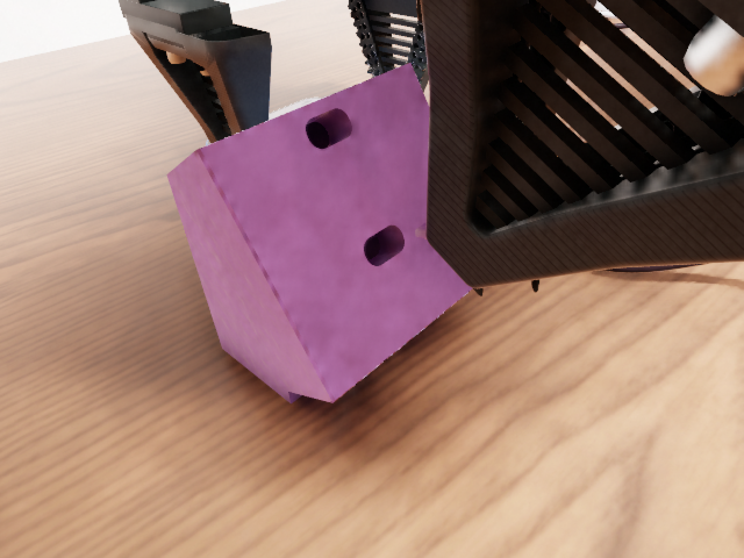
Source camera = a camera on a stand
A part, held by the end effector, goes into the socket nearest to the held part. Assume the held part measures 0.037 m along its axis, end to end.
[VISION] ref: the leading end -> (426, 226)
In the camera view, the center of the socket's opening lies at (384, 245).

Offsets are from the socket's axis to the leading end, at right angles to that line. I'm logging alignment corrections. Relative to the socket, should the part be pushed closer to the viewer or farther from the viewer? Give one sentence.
It should be pushed closer to the viewer.
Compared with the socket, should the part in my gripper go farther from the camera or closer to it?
It should go closer to the camera.
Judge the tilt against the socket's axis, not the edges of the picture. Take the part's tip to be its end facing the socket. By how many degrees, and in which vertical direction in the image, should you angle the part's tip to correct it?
14° down
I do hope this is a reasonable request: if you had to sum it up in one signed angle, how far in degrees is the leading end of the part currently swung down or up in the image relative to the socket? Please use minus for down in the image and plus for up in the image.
+14°
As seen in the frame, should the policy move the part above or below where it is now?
Below
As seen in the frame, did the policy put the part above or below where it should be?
Above
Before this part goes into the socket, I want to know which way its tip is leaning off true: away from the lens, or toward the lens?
Toward the lens
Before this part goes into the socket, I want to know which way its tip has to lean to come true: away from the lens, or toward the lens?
Away from the lens
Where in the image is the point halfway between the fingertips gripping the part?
(481, 229)
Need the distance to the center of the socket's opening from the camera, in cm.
13.4 cm
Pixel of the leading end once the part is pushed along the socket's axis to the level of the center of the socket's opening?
(386, 234)
